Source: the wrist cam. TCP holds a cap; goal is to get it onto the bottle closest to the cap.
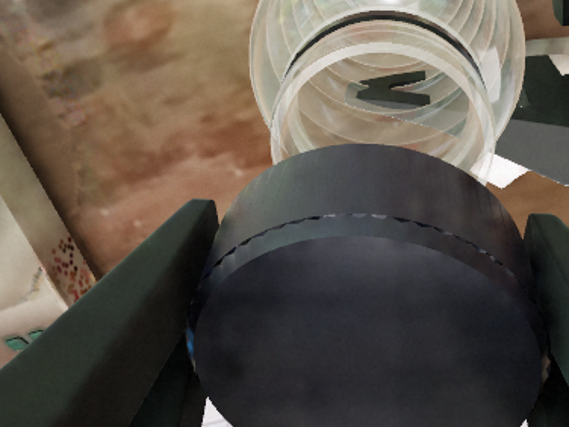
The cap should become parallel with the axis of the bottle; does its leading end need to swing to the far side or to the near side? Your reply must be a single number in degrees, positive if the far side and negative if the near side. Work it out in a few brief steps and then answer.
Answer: If it were straight, the cap would be seen about 37° from end-on
It's seen about 43° from end-on
Its back end leans 43 - 37 = 6° to the far side, so its leading end points to the near side
Answer: +6

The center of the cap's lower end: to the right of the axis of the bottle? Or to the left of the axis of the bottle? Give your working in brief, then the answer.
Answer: Leading end at (367,275), bottle at (380,149)
Gap along the axis ≈ 27.8 mm
Pushed straight on, it lands at (372,169)
Its miss has a component of 6.9 px left
Scale that way ≈ 6.1 px/mm
Offset = 6.9 / 6.1 = 1.1 mm
Answer: left

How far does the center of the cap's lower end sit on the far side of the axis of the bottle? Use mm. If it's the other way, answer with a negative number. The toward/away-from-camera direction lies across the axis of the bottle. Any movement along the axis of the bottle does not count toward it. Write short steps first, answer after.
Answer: Leading end at (367,275), bottle at (380,149)
Gap along the axis ≈ 27.8 mm
Pushed straight on, it lands at (372,169)
Its miss has a component of 20.1 px to the far side
Scale that way ≈ 5.45 px/mm
Offset = 20.1 / 5.45 = 3.7 mm
Answer: +3.7
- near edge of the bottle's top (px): (385,41)
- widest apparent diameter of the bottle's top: 225 px
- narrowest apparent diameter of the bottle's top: 201 px
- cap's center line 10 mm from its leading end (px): (364,341)
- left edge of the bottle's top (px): (269,143)
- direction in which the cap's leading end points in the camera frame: [0.10, -0.43, 0.90]
